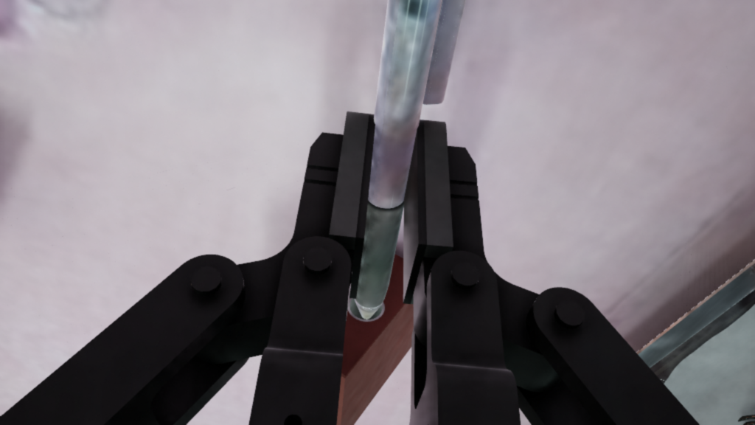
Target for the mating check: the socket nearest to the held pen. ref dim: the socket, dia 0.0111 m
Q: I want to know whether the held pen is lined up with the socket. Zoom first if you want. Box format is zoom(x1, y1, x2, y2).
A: zoom(270, 210, 480, 420)
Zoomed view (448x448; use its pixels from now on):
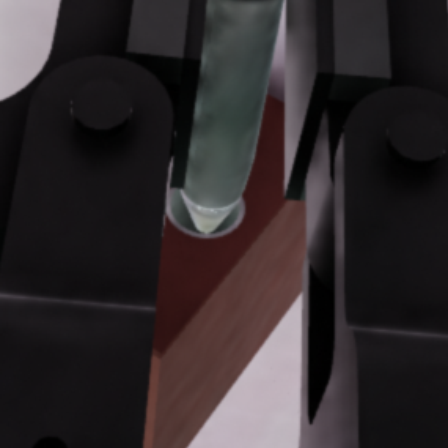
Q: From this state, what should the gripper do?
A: Swing the held pen's back end 4.4 degrees away from the camera, pivoting on its leading end. Move the held pen 11 mm away from the camera. Then guide it straight in.
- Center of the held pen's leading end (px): [205, 225]
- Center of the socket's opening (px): [205, 205]
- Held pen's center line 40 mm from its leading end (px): [233, 42]
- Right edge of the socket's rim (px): [240, 209]
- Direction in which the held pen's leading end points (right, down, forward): [-0.10, 0.69, 0.72]
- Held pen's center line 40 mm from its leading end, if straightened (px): [229, 24]
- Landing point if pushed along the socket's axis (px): [201, 261]
